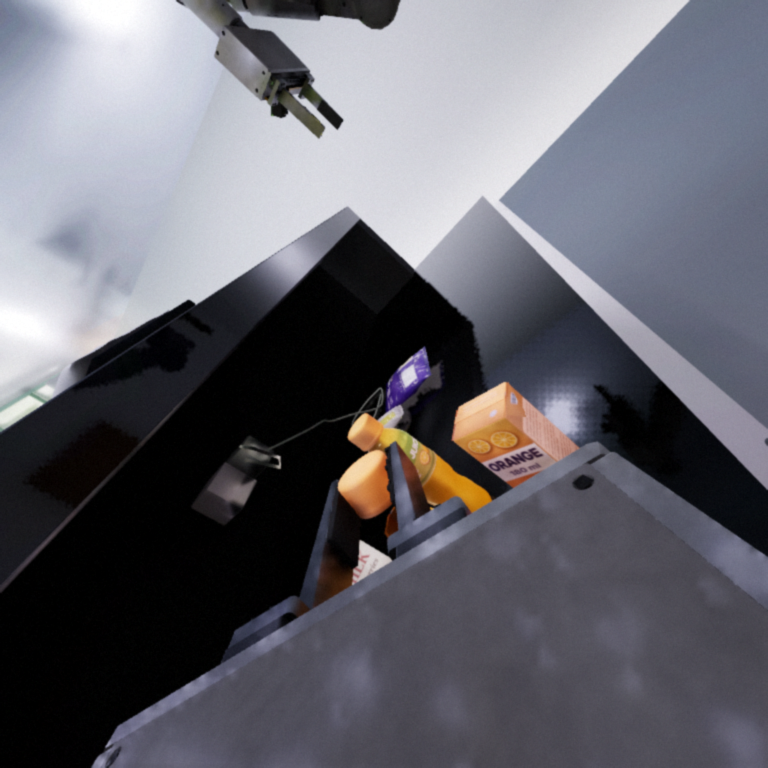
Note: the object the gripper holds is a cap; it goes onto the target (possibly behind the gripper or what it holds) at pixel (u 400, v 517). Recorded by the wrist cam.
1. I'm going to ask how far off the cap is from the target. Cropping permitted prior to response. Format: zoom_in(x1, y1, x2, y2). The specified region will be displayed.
zoom_in(330, 450, 450, 570)
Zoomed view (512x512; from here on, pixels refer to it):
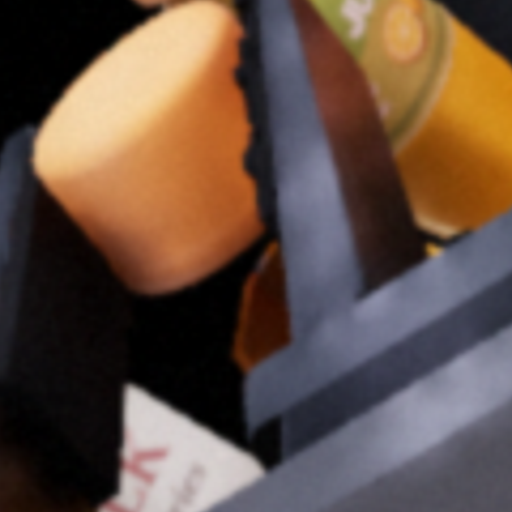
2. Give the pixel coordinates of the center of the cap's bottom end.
(219, 194)
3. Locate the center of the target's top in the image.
(299, 288)
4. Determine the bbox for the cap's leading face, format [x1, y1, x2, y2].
[120, 103, 321, 295]
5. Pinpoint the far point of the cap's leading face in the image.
(176, 167)
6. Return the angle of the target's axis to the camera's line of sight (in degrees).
59.3°
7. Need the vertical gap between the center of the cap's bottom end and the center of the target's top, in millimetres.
13.3 mm
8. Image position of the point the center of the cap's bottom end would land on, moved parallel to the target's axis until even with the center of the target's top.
(299, 246)
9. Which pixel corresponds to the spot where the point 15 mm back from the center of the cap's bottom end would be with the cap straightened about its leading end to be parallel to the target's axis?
(125, 132)
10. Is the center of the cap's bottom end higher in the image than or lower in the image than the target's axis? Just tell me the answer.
Higher
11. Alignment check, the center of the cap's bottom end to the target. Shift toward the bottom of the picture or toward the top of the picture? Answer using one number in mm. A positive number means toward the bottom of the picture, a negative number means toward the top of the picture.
+4.1
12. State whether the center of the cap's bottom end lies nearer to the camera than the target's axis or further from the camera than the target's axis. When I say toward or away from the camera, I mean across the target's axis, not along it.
Further
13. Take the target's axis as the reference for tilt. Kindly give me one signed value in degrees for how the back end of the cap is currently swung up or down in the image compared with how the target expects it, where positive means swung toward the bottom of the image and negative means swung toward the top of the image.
-15.2°
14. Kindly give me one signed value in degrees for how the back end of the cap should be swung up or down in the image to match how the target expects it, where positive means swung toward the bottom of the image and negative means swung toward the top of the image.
+15.2°
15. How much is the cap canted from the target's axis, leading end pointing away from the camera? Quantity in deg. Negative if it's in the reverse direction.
-1.1
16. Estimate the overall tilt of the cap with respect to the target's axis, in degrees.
15.2°
